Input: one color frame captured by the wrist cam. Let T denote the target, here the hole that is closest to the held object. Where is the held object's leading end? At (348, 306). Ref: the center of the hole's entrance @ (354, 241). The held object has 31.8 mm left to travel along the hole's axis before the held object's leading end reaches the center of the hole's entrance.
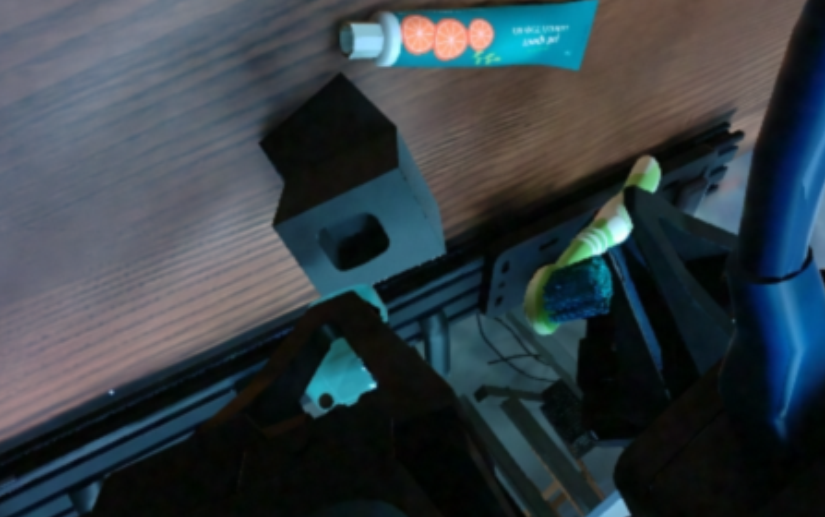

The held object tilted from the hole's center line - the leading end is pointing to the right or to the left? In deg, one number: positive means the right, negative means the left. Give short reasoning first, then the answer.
Leading end at (348, 306)
30 mm back along its center line: (344, 373)
If it were straight, that would be at (343, 373)
The difference has a component of 1.2 px to the right
At about 3.68 px/mm, that's 1.2 / 3.68 = 0.3 mm
Its tail end leans asin(0.3 / 30) = 1° that way, so its leading end points to the left
So: -1
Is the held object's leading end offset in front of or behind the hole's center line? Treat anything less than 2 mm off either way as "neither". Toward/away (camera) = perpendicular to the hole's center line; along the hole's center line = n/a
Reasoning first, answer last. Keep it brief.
Leading end at (348, 306), hole at (354, 241)
Gap along the axis ≈ 31.8 mm
Pushed straight in, it lands at (352, 252)
Its miss has a component of 11.2 px away from the viewer
Scale that way ≈ 2.38 px/mm
Offset = 11.2 / 2.38 = 4.7 mm
So: Behind
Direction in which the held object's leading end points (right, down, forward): [0.00, -0.52, 0.86]
